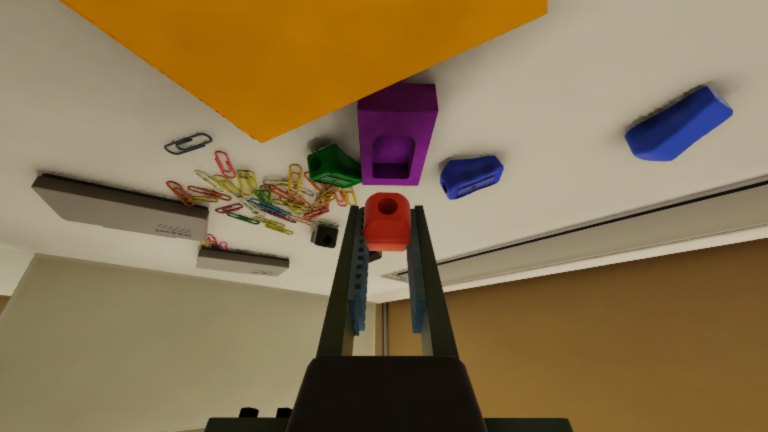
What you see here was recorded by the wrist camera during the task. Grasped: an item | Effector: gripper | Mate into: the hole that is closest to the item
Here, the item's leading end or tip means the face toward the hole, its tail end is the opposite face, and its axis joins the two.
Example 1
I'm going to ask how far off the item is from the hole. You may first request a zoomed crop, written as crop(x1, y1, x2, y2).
crop(300, 90, 480, 270)
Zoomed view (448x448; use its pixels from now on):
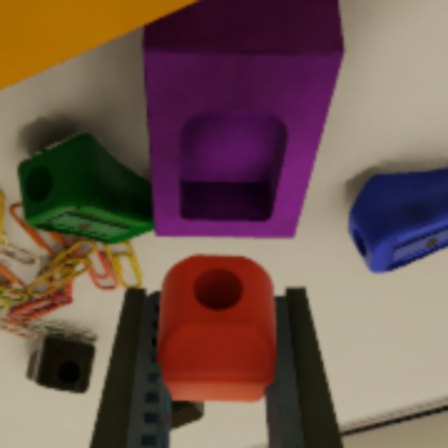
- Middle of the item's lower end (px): [216, 312]
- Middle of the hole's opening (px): [230, 171]
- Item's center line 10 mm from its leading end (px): [215, 359]
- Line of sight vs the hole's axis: 52°
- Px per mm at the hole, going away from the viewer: 3.0
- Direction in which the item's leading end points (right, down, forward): [0.02, -0.84, 0.54]
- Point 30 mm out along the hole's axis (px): [233, 300]
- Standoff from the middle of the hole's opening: 33 mm
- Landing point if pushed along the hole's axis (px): [215, 166]
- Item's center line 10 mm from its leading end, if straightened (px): [217, 362]
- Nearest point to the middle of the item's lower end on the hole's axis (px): [233, 316]

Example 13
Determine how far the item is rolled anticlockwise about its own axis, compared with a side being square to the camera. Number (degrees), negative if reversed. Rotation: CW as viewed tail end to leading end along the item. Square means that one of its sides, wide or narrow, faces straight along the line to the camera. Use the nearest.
-1

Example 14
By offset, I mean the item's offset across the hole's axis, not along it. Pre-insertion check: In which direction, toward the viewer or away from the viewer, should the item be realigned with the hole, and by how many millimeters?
Away from the viewer, 2 mm

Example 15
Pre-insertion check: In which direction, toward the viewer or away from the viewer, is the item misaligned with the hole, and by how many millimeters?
Toward the viewer, 2 mm

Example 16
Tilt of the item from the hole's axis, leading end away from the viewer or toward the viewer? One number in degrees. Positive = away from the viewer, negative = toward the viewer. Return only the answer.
7

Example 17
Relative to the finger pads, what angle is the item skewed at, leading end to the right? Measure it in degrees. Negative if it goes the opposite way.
1

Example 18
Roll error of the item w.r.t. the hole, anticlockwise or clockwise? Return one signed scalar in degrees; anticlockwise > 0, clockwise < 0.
2

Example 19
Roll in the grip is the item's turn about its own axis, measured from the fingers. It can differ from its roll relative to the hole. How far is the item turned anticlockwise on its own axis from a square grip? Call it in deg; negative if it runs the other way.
-1
